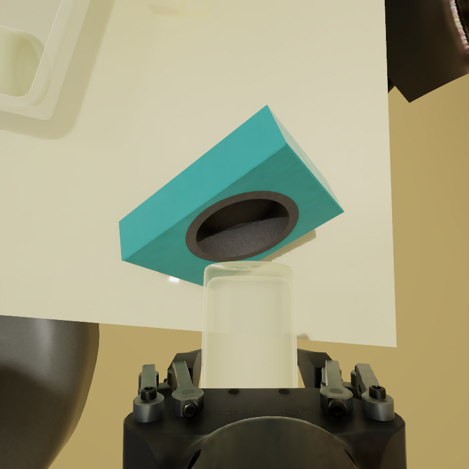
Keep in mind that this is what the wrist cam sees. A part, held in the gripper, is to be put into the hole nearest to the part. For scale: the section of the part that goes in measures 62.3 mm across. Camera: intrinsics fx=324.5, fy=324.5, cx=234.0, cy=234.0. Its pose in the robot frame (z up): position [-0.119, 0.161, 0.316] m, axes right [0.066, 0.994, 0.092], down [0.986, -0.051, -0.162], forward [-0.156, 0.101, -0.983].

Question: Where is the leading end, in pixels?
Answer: (248, 266)
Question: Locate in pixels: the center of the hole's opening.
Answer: (243, 231)
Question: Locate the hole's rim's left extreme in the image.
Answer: (197, 245)
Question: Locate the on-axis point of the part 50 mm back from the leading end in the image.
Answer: (249, 341)
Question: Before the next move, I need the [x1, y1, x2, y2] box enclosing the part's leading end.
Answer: [206, 260, 292, 270]
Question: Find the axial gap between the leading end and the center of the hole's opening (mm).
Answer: 13.4 mm
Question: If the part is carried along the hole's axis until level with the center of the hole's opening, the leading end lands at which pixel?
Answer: (243, 250)
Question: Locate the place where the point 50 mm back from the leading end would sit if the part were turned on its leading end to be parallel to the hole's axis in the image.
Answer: (271, 335)
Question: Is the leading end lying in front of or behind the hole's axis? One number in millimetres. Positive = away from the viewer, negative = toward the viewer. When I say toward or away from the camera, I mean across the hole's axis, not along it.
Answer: 24.6
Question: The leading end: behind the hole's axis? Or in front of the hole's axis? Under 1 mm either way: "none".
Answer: behind
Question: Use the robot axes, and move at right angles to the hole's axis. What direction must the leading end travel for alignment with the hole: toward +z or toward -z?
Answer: +z
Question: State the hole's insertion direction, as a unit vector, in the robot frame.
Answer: [-0.89, -0.15, -0.42]
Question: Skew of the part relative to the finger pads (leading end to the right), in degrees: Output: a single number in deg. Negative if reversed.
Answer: 0.6
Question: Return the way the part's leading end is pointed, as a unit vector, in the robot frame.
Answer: [-1.00, 0.08, -0.06]
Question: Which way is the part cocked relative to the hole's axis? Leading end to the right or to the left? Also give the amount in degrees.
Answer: right, 17.7°
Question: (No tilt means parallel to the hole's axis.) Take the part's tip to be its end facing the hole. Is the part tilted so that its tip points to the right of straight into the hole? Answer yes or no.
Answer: yes
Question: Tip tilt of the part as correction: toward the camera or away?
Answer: As correction, the tip should be tilted 18.9° away from the camera.
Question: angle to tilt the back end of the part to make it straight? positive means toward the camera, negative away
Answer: +18.9°
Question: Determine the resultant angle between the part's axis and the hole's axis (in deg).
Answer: 25.7°
